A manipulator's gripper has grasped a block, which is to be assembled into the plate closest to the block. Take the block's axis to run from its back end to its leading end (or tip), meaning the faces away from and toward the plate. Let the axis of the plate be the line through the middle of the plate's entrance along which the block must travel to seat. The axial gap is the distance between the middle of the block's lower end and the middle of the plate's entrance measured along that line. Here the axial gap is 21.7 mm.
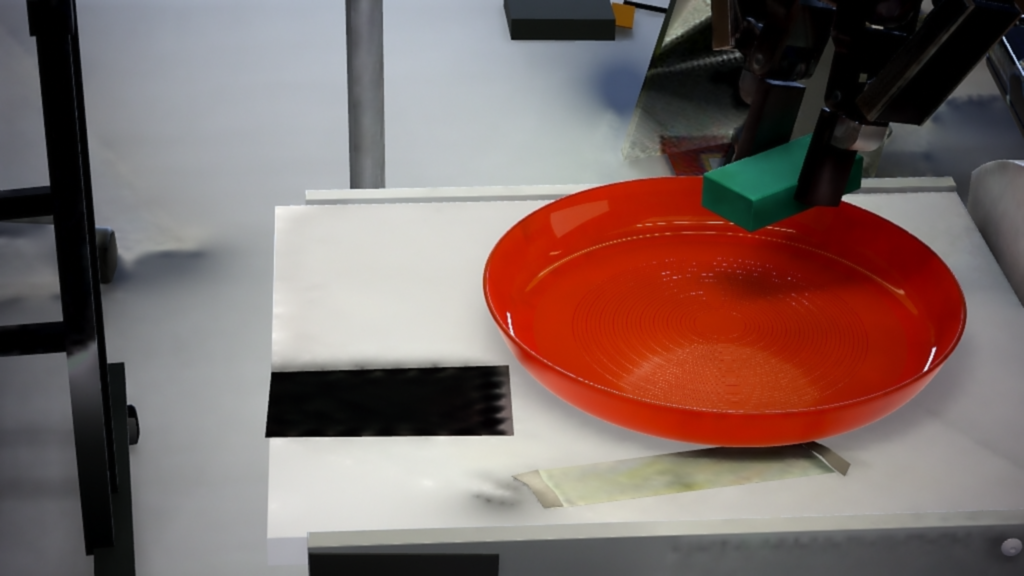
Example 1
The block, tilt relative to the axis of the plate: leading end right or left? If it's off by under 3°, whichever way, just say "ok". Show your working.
Leading end at (781, 197)
10 mm back along its center line: (783, 175)
If it were straight, that would be at (783, 175)
The difference has a component of 0.0 px left
At about 2.59 px/mm, that's 0.0 / 2.59 = 0.0 mm
Its back end leans asin(0.0 / 10) = 0° that way
So: ok
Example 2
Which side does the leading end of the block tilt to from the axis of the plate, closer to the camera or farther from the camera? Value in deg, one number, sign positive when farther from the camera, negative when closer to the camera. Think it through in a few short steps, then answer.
Leading end at (781, 197)
10 mm back along its center line: (783, 175)
If it were straight, that would be at (783, 175)
The difference has a component of 0.0 px closer to the camera
At about 1.15 px/mm, that's 0.0 / 1.15 = 0.0 mm
Its back end leans asin(0.0 / 10) = 0° that way
So: 0
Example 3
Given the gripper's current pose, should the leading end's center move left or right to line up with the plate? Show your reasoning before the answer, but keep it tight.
Leading end at (781, 197), plate at (724, 287)
Gap along the axis ≈ 21.7 mm
Pushed straight in, it lands at (777, 246)
Its miss has a component of 49.5 px right
Scale that way ≈ 2.58 px/mm
Offset = 49.5 / 2.58 = 19.2 mm
So: Left
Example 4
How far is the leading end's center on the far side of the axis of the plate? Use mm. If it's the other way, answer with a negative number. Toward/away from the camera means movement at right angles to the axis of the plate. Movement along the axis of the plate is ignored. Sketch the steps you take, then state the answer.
Leading end at (781, 197), plate at (724, 287)
Gap along the axis ≈ 21.7 mm
Pushed straight in, it lands at (777, 246)
Its miss has a component of 44.6 px farther from the camera
Scale that way ≈ 1.25 px/mm
Offset = 44.6 / 1.25 = 35.7 mm
So: 35.7
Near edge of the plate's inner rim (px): (711, 414)
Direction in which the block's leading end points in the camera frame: [-0.01, 0.87, 0.50]
